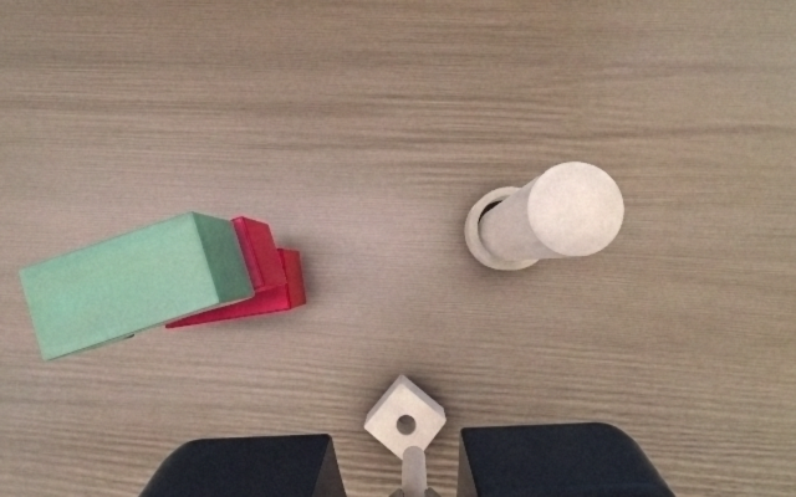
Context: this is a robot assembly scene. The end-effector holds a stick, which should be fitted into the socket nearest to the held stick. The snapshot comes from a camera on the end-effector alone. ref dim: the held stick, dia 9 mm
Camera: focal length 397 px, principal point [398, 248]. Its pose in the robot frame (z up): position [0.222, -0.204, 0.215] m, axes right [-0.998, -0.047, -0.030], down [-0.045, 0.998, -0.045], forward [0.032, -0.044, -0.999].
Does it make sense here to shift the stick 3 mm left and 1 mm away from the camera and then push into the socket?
No. Tilt the stick's back end 9° toward the camera, pivoting on its leading end. Then make that move, and push it straight in.
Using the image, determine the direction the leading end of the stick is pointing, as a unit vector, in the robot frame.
[0.01, -0.15, -0.99]
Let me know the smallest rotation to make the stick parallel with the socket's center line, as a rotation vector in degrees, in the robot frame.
[9, 1, 0]
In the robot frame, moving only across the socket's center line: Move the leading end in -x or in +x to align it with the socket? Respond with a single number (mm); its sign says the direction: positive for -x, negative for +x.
-3
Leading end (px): [413, 455]
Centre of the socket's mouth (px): [406, 425]
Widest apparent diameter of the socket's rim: 20 px
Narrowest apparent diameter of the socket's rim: 19 px
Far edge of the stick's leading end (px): [413, 466]
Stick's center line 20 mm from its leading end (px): [414, 491]
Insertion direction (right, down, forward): [0.03, 0.05, 1.00]
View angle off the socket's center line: 21°
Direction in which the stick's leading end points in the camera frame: [0.02, -0.11, 0.99]
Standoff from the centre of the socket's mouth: 33 mm
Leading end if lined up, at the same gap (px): [405, 457]
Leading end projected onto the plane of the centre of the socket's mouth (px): [413, 423]
